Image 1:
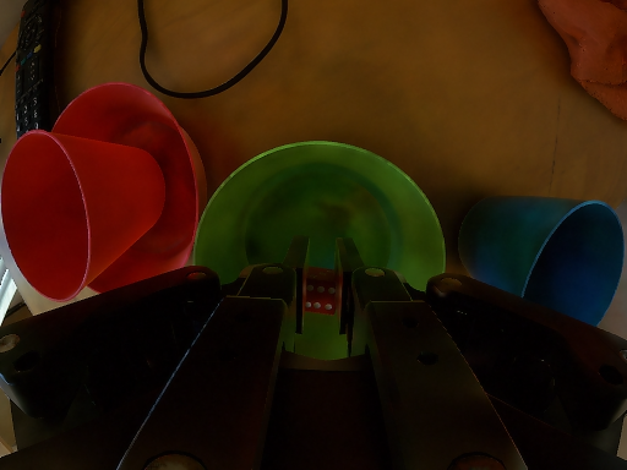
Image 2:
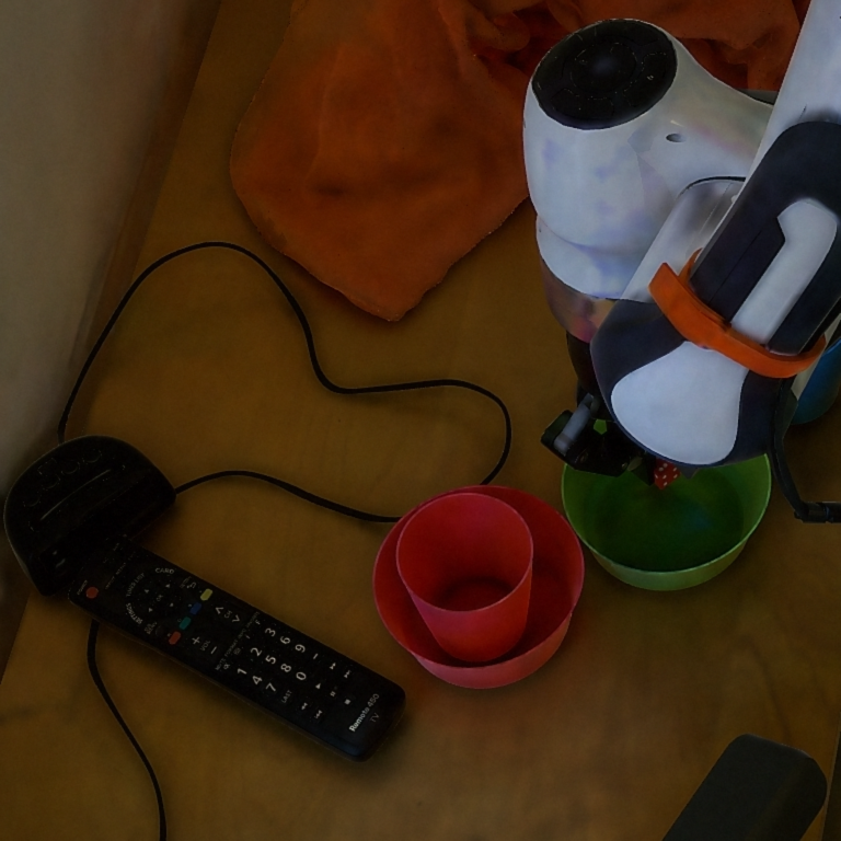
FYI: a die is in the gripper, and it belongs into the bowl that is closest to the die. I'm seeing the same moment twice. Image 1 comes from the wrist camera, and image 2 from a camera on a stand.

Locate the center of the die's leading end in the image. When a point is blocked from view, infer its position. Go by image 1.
[318, 282]

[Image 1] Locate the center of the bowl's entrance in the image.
[318, 279]

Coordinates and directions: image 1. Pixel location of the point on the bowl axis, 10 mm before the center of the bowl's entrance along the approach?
[317, 288]

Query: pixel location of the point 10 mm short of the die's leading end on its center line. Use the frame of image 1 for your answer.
[318, 293]

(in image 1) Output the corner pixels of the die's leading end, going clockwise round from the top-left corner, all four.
[303, 264], [339, 269], [333, 299], [299, 294]

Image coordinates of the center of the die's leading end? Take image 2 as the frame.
[663, 474]

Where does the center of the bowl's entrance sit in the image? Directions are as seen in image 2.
[665, 482]

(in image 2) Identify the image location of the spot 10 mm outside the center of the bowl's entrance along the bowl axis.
[664, 473]

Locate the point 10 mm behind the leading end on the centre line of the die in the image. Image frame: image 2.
[662, 465]

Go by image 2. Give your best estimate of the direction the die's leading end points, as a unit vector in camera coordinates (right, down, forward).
[0.14, 0.52, 0.84]

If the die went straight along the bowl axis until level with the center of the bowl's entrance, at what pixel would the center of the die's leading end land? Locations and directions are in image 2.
[664, 480]

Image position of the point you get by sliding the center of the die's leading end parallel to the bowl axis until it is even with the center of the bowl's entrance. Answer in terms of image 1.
[319, 276]

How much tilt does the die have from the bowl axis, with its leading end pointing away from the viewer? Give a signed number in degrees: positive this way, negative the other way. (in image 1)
0

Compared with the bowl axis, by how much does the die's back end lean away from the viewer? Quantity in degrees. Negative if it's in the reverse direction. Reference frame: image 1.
0

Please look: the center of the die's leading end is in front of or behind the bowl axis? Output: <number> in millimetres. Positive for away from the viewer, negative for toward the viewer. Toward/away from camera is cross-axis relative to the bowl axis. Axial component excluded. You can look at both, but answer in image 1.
-1.4

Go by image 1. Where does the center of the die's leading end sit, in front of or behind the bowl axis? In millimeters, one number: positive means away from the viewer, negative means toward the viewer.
-1.4

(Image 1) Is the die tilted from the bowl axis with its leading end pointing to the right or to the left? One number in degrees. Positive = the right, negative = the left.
0

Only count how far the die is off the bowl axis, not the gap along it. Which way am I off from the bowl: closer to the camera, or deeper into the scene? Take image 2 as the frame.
Deeper into the scene.

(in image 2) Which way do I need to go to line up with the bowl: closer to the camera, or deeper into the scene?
Closer to the camera.

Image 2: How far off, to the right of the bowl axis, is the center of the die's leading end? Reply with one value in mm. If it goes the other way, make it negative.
-0.6
